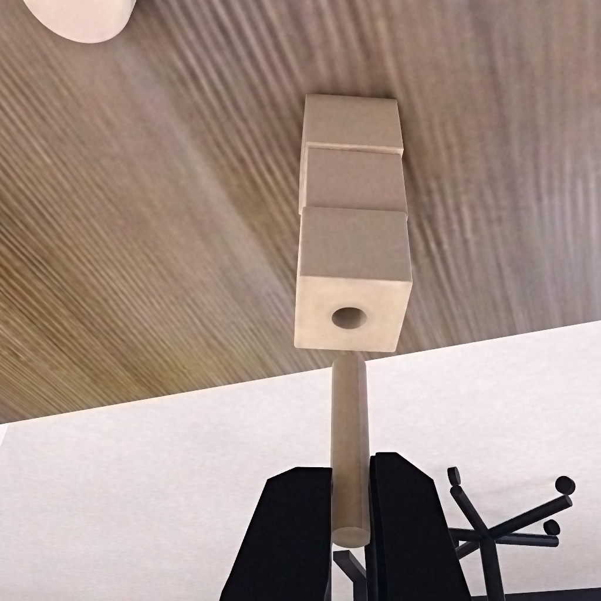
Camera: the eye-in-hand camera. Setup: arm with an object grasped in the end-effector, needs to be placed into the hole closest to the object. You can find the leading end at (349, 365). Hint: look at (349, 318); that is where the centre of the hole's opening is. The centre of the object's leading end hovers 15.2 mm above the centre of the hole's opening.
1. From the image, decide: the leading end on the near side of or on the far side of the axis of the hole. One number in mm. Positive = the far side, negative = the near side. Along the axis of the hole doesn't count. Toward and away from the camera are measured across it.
-0.3

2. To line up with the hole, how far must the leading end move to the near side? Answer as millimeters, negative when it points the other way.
-0.3

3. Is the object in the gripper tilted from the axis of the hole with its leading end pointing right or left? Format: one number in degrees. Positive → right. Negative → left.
1

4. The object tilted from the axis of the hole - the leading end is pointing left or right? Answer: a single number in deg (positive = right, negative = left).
1

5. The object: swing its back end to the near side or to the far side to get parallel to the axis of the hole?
far side
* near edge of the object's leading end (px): (348, 353)
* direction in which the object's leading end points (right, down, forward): [0.05, -0.66, 0.75]
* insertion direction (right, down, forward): [0.02, -0.77, 0.64]
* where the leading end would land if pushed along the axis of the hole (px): (347, 318)
